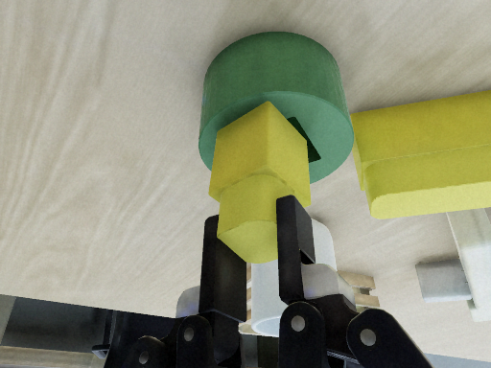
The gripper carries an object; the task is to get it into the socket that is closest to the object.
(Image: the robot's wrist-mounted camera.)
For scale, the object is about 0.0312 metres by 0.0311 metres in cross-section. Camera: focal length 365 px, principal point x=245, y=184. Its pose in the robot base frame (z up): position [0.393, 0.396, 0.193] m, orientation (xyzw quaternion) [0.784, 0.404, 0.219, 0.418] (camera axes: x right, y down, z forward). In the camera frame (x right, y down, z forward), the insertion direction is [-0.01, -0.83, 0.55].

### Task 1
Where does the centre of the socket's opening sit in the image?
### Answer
x=275, y=150
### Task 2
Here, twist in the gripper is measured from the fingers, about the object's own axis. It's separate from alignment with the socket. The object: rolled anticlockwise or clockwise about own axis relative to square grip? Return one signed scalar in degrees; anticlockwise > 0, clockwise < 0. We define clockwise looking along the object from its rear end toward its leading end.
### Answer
11
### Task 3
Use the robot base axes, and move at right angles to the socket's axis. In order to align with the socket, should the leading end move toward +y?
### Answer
no
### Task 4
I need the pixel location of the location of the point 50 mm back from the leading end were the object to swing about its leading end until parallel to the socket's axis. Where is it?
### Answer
x=266, y=230
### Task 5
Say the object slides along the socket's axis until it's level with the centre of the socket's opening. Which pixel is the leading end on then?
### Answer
x=262, y=133
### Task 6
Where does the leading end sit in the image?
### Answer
x=262, y=136
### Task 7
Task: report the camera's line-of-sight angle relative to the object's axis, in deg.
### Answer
43°
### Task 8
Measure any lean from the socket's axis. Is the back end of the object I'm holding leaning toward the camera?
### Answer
Yes.
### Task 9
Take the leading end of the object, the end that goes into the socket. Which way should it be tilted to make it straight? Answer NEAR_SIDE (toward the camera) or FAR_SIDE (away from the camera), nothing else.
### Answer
NEAR_SIDE
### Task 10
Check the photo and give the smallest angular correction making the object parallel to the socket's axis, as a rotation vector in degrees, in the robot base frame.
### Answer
[0, 6, 0]
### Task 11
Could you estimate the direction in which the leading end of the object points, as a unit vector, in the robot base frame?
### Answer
[0.11, -0.01, -0.99]
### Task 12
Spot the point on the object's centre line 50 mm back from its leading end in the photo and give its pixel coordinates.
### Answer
x=259, y=224
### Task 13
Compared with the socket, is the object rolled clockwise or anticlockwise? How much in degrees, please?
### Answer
anticlockwise, 11°
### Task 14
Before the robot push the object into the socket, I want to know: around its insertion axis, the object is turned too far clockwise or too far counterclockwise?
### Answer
Too far counterclockwise
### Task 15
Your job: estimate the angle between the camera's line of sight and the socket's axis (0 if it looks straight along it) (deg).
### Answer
51°
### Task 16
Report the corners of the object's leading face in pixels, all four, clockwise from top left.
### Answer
x=216, y=131, x=268, y=99, x=307, y=141, x=256, y=166
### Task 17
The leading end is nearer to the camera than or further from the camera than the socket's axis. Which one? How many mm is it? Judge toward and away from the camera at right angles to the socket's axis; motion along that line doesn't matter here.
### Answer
nearer, 13.8 mm
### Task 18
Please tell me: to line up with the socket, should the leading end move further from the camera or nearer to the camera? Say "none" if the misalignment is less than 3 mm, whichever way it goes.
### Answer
further
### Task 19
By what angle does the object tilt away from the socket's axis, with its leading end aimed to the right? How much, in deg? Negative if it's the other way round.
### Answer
3
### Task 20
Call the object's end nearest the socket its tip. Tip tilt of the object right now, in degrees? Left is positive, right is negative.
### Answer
-3°
